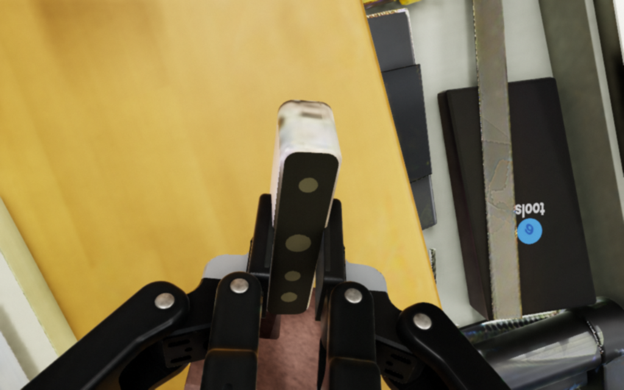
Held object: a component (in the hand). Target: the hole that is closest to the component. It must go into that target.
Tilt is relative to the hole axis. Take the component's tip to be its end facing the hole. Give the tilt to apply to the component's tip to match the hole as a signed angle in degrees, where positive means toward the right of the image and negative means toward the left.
-5°
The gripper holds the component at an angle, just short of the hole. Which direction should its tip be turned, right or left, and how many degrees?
Left, 5 degrees
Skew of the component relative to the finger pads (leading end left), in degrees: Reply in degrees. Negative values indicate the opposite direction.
1
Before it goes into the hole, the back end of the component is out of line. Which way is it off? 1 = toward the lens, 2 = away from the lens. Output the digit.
1
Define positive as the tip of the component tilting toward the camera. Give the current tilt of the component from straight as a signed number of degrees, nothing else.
-9
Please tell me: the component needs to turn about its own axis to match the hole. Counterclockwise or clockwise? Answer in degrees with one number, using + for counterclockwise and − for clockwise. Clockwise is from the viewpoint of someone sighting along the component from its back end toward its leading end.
-7
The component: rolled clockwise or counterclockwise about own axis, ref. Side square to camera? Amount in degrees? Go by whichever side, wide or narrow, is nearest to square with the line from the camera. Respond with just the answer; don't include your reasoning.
Counterclockwise, 10 degrees
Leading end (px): (284, 289)
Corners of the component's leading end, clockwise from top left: (265, 265), (300, 265), (304, 315), (266, 315)
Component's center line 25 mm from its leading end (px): (290, 249)
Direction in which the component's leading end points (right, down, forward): [-0.13, 0.73, 0.67]
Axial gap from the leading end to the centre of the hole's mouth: 17 mm
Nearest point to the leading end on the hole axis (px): (267, 284)
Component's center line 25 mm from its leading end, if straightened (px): (297, 243)
